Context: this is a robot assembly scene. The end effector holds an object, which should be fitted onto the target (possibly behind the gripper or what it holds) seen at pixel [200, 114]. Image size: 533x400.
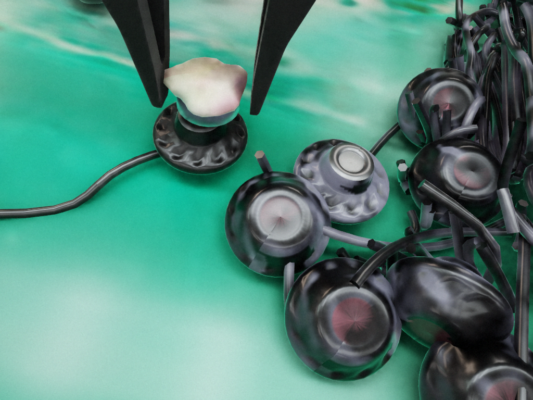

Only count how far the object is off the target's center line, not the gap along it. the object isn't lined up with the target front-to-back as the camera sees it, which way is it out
back, away from the camera
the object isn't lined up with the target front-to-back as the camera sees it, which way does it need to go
forward, toward the camera
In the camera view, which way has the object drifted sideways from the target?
To the right
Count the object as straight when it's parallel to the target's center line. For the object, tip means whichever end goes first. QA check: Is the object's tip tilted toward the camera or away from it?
The tip is tilted 3° toward the camera.
